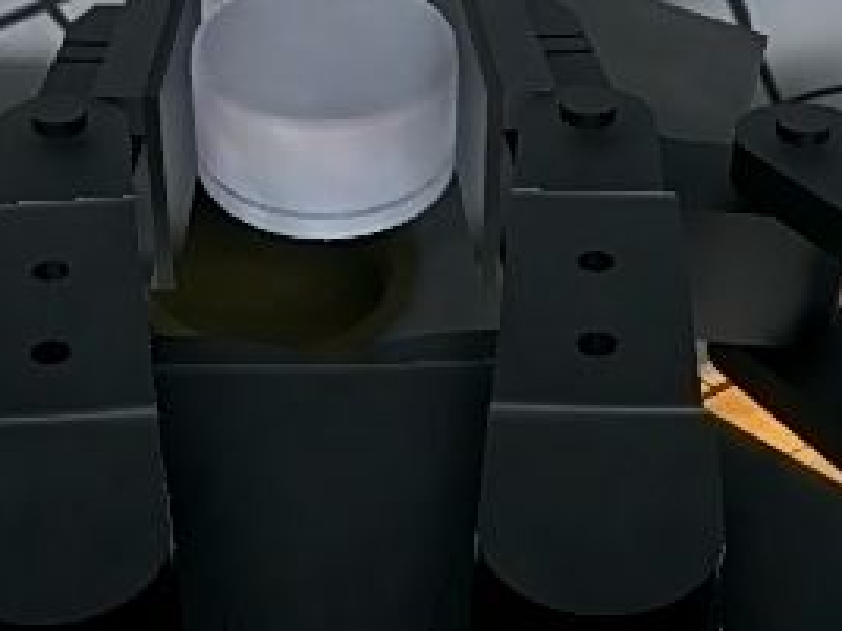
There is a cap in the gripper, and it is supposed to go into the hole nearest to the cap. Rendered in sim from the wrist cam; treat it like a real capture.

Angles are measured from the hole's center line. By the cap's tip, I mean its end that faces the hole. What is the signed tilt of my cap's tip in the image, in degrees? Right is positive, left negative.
7°
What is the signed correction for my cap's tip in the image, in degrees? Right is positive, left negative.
-7°
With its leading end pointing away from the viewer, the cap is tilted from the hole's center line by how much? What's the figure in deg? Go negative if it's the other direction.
-8
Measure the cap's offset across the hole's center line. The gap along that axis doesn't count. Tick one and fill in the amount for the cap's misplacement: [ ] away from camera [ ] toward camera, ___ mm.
Away from camera, 2 mm
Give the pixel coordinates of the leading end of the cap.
(326, 154)
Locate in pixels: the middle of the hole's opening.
(264, 244)
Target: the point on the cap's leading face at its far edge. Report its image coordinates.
(334, 81)
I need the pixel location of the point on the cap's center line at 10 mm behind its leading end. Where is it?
(324, 87)
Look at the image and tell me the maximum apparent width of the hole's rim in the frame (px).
263
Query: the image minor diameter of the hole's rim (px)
197
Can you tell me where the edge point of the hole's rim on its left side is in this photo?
(133, 226)
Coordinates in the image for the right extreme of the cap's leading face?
(455, 156)
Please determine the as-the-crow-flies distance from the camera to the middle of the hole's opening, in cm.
17.0 cm
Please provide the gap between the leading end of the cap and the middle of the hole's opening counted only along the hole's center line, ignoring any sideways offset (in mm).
16
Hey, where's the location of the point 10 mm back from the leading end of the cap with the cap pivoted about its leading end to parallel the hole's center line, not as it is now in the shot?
(334, 95)
